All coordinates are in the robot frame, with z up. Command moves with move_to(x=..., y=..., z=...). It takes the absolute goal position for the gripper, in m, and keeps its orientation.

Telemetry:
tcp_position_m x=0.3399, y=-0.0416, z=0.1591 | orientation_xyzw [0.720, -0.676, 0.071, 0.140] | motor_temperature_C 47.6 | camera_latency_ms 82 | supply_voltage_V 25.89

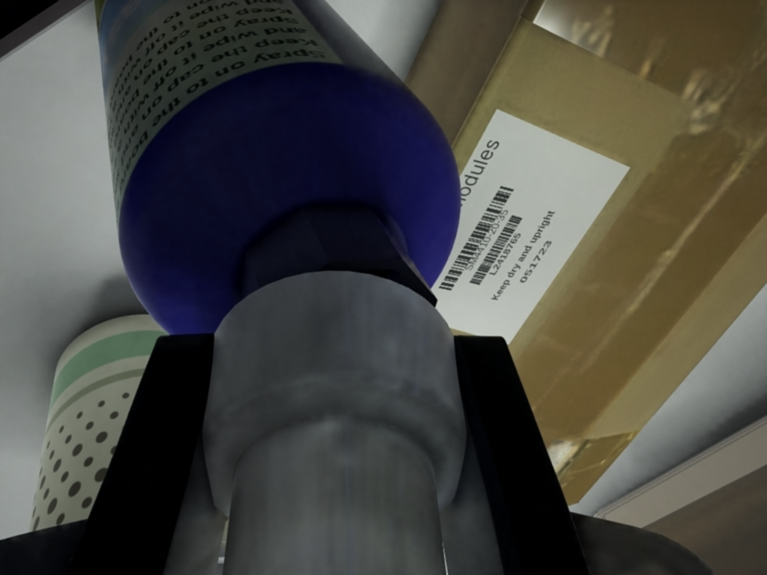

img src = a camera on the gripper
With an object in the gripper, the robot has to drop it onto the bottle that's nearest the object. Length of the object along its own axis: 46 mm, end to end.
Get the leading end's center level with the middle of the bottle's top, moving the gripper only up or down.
move_to(x=0.3399, y=-0.0416, z=0.1546)
